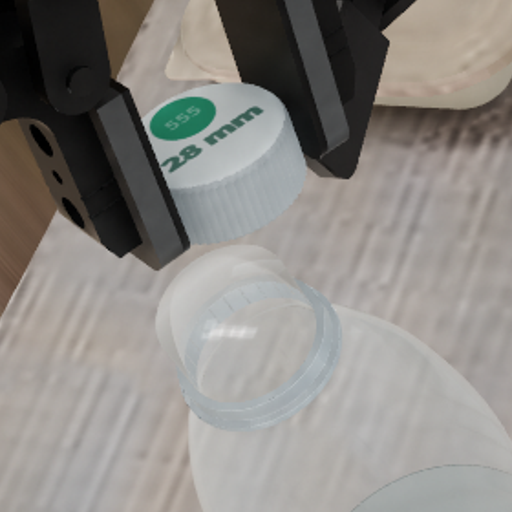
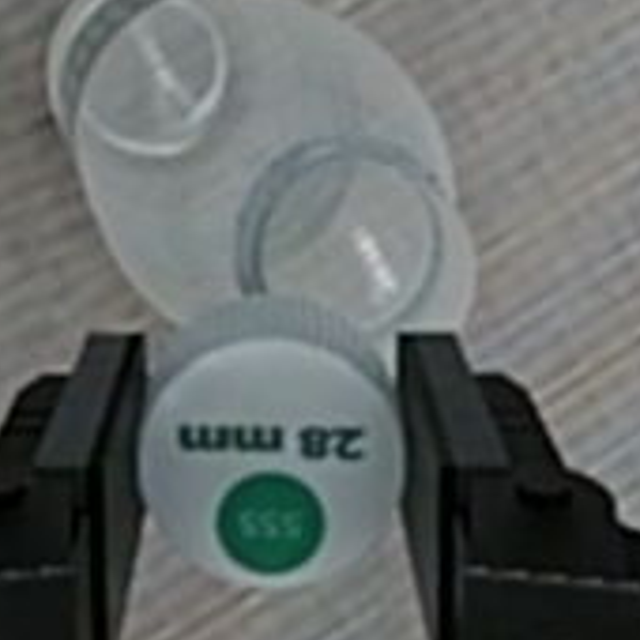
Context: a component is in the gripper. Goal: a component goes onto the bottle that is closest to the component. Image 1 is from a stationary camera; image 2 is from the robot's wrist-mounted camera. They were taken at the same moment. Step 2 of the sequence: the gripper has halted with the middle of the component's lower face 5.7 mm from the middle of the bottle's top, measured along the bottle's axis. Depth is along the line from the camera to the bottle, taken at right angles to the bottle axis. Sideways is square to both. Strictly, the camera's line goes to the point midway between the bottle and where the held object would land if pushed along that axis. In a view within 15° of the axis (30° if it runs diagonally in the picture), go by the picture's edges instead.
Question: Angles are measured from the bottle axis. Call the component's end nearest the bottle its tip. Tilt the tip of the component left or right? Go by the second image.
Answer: Left
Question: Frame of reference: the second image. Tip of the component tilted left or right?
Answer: Right
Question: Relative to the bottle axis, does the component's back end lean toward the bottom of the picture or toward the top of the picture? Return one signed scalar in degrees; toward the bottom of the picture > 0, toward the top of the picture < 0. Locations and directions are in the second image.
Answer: 3
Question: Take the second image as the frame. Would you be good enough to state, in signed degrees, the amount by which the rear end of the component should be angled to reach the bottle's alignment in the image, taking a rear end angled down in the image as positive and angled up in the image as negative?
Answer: -3°
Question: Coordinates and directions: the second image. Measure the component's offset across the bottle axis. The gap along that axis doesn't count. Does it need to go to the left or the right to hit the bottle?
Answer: right
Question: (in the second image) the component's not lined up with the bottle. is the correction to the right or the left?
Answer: to the right
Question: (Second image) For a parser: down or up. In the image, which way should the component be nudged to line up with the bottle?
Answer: up
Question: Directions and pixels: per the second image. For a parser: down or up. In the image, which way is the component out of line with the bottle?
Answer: down
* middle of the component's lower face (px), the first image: [224, 188]
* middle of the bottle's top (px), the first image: [221, 304]
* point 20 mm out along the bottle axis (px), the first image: [173, 239]
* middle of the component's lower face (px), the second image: [271, 414]
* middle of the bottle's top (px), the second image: [381, 277]
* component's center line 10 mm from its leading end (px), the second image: [271, 451]
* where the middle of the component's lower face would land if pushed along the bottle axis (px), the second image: [260, 398]
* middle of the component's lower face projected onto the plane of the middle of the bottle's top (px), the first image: [237, 207]
